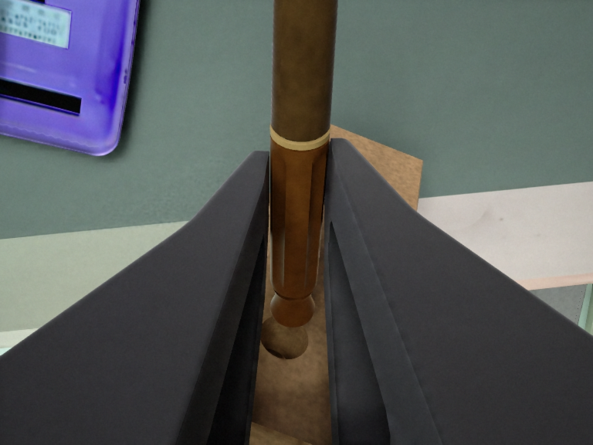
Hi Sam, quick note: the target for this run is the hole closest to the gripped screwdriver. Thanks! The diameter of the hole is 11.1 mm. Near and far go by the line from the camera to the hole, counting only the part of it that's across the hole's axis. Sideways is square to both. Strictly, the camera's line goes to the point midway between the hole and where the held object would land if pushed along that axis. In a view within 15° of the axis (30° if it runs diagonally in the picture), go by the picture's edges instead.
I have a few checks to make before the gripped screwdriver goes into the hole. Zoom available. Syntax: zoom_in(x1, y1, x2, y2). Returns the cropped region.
zoom_in(230, 170, 450, 390)
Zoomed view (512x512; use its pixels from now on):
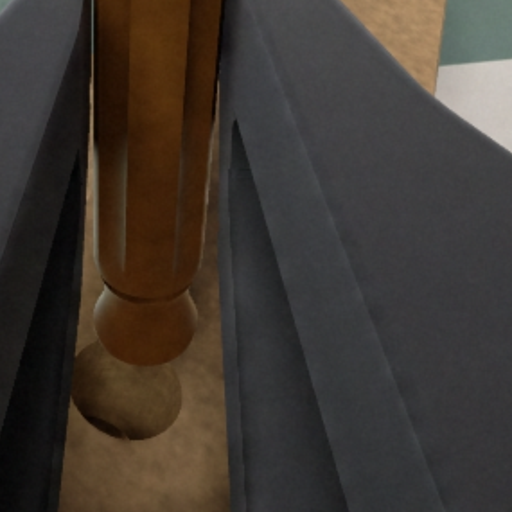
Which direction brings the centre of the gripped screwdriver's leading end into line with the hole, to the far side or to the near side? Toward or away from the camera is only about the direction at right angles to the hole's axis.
near side
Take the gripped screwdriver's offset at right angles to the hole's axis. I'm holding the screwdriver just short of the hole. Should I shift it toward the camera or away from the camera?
I should shift it toward the camera.
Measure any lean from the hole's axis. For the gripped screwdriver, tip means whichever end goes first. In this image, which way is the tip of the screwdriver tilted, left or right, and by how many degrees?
Right, 14 degrees
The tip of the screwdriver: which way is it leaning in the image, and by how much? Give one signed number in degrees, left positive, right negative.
-14°
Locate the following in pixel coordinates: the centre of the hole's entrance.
(125, 387)
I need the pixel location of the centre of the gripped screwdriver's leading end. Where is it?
(145, 326)
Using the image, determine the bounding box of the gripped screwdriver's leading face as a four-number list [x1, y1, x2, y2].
[93, 285, 196, 369]
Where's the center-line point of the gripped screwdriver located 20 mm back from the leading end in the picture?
(151, 181)
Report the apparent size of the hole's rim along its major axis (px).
118
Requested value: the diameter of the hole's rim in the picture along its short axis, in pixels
97
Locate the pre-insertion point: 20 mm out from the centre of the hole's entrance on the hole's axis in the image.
(188, 261)
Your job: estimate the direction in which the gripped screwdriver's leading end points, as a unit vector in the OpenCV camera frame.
[-0.03, 0.70, 0.71]
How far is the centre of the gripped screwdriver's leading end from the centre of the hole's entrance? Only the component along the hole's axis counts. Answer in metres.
0.0057 m
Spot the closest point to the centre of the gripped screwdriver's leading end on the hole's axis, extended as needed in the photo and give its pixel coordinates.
(142, 354)
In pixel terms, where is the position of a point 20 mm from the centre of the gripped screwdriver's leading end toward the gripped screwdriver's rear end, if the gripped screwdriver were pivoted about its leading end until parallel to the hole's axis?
(211, 190)
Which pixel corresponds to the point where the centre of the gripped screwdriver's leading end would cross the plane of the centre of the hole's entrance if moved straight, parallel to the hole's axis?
(128, 359)
